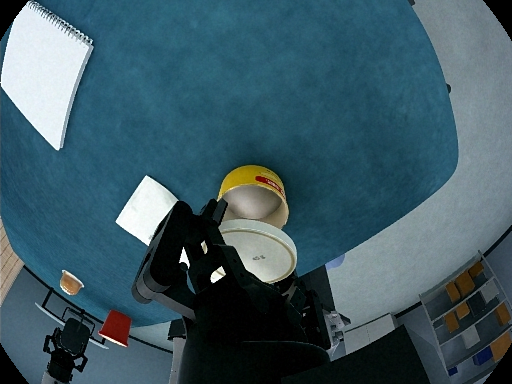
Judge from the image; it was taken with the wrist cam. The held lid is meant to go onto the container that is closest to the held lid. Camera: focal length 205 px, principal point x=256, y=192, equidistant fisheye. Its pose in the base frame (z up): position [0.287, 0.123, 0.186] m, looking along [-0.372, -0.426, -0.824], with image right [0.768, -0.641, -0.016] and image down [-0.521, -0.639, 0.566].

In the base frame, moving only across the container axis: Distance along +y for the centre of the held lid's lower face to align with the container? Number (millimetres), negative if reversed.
0.9
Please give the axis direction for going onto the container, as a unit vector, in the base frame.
[0.00, 0.00, -1.00]
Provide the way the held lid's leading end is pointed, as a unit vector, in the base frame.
[0.09, -0.04, -0.99]
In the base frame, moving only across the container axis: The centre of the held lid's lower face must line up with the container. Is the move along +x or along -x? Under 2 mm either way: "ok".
ok
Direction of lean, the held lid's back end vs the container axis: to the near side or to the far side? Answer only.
far side
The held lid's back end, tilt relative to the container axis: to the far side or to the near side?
far side
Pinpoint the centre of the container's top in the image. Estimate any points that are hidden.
x=251, y=215
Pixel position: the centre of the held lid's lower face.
x=249, y=252
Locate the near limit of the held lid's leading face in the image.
x=250, y=219
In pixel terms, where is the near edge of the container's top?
x=252, y=183
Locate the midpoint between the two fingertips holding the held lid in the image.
x=250, y=229
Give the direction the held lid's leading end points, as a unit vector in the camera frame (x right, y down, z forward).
[0.11, -0.58, 0.80]
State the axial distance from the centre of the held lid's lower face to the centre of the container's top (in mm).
44.6
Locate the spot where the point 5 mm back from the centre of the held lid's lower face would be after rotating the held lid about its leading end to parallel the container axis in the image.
x=248, y=257
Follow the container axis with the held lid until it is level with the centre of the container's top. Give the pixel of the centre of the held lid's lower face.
x=251, y=216
